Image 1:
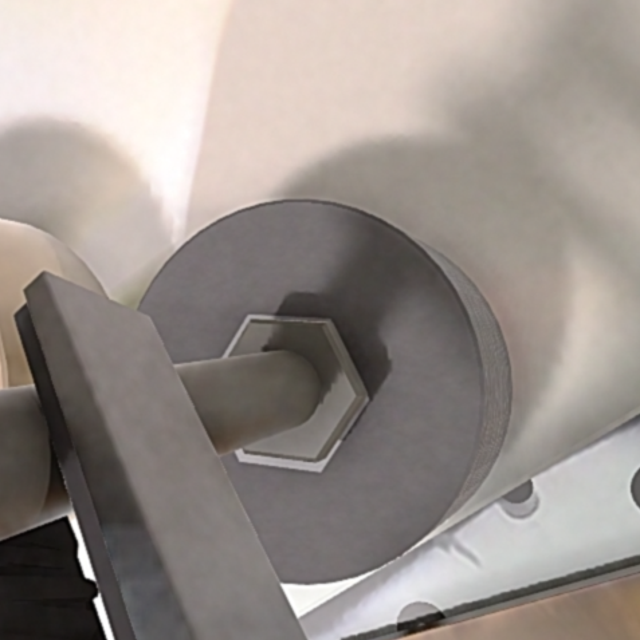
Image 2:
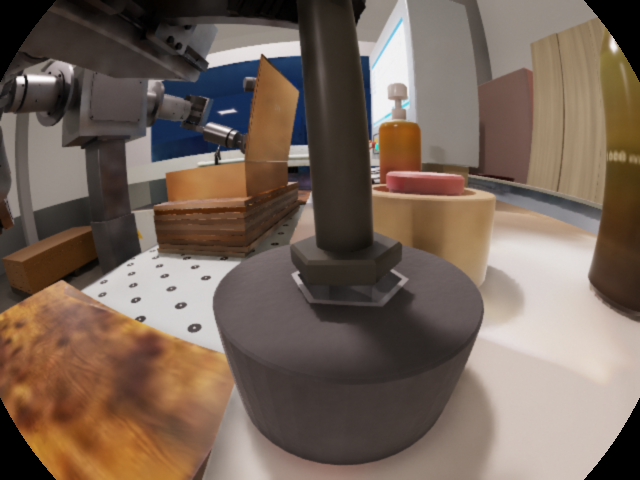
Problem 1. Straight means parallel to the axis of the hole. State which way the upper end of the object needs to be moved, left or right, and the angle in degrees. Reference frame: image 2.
Right, 3 degrees
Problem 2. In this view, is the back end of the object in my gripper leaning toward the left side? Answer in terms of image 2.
Yes
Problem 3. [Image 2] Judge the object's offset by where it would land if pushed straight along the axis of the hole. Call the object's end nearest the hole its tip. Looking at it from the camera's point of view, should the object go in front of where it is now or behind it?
behind
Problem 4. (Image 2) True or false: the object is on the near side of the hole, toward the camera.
True
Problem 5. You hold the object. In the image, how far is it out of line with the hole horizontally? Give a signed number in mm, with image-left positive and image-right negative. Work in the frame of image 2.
+1.2 mm
